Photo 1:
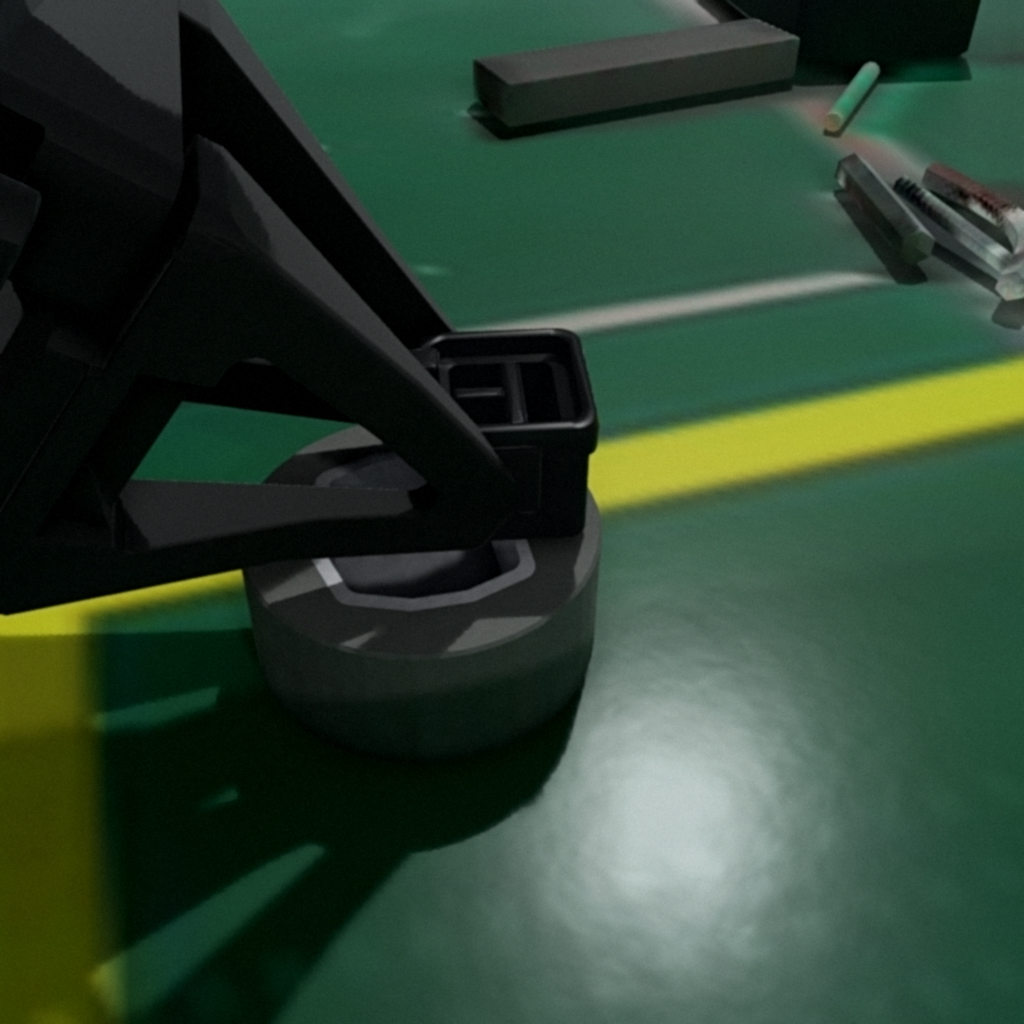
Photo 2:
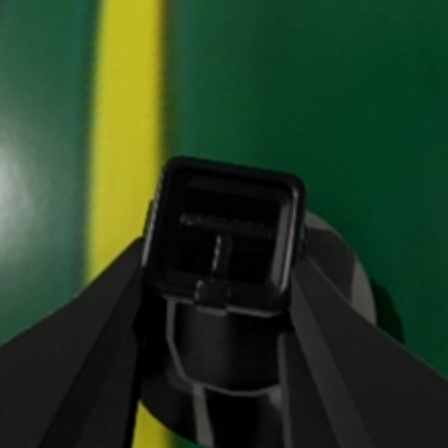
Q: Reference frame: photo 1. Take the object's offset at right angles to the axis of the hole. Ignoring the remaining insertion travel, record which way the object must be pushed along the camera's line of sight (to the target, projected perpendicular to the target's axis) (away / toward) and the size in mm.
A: Toward, 7 mm
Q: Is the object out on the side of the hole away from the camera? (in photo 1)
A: Yes
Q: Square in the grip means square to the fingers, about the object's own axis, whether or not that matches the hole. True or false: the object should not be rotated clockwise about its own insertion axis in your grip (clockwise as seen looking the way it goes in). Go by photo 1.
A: True
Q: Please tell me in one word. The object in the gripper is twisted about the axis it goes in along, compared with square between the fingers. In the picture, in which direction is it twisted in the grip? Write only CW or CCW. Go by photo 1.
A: CW
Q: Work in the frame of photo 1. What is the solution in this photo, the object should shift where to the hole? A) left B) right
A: A
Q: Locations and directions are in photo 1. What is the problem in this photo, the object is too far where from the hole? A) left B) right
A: B
